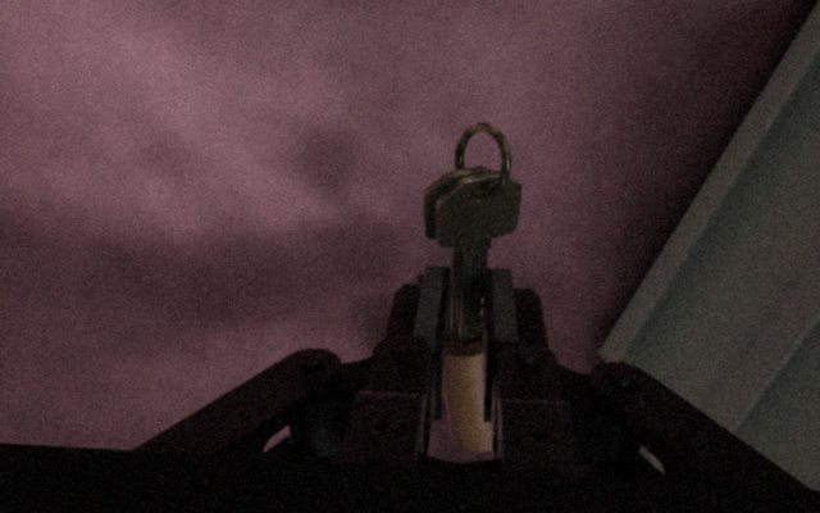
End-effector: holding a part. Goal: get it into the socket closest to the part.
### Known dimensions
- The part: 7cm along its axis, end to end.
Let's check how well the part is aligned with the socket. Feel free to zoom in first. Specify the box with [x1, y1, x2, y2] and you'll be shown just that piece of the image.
[390, 230, 570, 410]
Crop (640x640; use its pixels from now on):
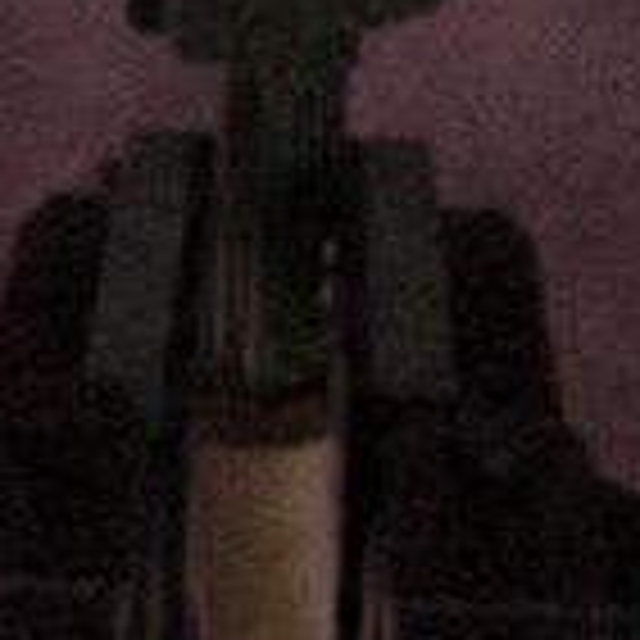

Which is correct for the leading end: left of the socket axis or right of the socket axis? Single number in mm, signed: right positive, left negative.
-1

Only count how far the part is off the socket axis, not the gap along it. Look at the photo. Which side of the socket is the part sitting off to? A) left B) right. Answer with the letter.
A

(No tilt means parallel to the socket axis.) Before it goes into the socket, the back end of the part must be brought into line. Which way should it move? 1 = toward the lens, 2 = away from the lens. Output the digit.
2

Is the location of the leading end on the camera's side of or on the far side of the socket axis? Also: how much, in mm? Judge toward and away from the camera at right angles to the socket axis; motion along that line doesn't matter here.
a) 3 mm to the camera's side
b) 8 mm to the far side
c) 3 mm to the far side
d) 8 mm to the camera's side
a

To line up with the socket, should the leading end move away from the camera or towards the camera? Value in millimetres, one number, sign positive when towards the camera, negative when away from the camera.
-3

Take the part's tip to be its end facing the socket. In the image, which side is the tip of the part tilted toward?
Left

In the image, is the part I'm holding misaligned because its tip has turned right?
No

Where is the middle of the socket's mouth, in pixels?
(279, 377)

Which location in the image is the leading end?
(267, 360)

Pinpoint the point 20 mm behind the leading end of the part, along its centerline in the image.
(274, 202)

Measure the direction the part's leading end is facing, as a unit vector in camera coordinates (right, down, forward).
[0.03, 0.66, 0.75]

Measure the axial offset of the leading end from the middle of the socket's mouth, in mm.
4

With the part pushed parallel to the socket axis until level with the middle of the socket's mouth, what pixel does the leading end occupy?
(273, 403)

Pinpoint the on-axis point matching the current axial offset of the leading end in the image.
(273, 335)
